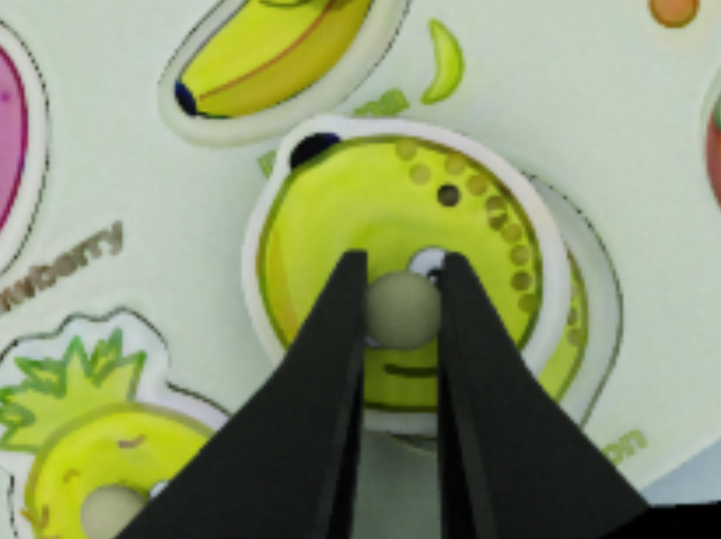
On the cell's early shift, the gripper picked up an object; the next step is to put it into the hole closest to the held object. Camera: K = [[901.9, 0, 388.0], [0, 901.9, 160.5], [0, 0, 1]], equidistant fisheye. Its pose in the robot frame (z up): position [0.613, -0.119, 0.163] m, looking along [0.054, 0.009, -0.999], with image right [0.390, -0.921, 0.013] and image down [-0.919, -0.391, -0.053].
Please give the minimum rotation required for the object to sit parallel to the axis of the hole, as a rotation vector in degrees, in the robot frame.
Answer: [-4, 15, 0]
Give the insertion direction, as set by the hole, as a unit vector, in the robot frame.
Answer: [0.00, 0.00, -1.00]
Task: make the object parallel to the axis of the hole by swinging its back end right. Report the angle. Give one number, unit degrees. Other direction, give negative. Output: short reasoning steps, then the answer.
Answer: Leading end at (404, 280)
10 mm back along its center line: (404, 304)
If it were straight, that would be at (407, 285)
The difference has a component of 2.1 px left
At about 6.93 px/mm, that's 2.1 / 6.93 = 0.3 mm
Its back end leans asin(0.3 / 10) = 2° that way, so its leading end points right
Answer: 2
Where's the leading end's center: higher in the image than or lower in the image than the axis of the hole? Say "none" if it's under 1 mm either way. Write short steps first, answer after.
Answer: Leading end at (404, 280), hole at (473, 314)
Gap along the axis ≈ 9.7 mm
Pushed straight in, it lands at (403, 275)
Its miss has a component of 38.7 px up in the image
Scale that way ≈ 5.97 px/mm
Offset = 38.7 / 5.97 = 6.5 mm
Answer: higher
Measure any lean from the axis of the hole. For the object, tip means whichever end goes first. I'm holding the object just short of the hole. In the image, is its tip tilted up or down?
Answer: Up
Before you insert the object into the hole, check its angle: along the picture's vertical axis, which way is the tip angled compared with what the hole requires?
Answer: Up
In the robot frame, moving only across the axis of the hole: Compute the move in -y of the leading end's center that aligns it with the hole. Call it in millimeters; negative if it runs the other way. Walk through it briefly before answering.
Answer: Move right ≈ 11.7 mm, along [0.39, -0.92, 0.00]
Move down in the image ≈ 6.5 mm, along [-0.92, -0.39, 0.00]
y: 11.7 × -0.92 + 6.5 × -0.39 = -13.3 mm
Answer: 13.3
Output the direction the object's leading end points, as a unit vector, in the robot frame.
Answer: [0.26, 0.08, -0.96]
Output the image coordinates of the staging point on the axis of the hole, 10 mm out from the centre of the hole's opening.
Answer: (480, 321)
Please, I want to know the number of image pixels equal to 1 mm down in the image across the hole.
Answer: 5.9
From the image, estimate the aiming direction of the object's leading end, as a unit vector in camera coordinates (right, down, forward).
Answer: [0.02, -0.22, 0.98]
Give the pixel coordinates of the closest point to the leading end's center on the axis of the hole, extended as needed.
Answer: (479, 321)
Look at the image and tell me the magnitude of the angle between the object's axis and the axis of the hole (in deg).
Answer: 16
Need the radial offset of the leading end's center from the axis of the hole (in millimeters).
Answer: 13.4
